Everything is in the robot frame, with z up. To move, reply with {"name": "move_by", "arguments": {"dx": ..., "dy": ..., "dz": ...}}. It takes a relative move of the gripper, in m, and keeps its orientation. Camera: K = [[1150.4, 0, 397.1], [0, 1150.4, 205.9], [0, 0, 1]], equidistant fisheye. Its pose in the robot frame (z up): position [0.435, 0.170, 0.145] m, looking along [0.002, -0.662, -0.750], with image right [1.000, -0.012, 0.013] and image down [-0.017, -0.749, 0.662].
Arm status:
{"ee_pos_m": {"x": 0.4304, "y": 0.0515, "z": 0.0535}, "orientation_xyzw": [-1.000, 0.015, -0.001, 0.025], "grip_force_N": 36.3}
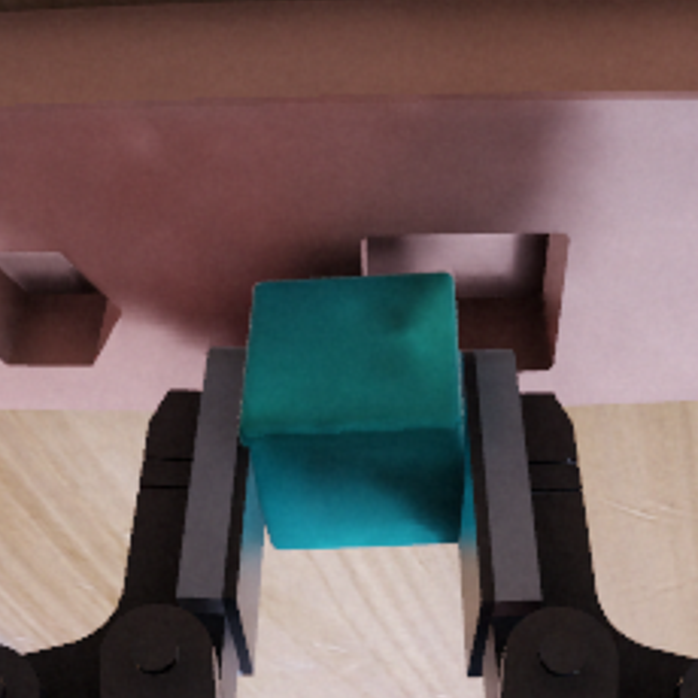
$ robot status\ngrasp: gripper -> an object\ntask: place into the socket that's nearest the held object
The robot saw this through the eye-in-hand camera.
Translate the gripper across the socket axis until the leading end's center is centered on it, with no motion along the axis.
{"name": "move_by", "arguments": {"dx": 0.0142, "dy": 0.0019, "dz": 0.0000}}

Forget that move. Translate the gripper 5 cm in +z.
{"name": "move_by", "arguments": {"dx": 0.0000, "dy": 0.0000, "dz": 0.0500}}
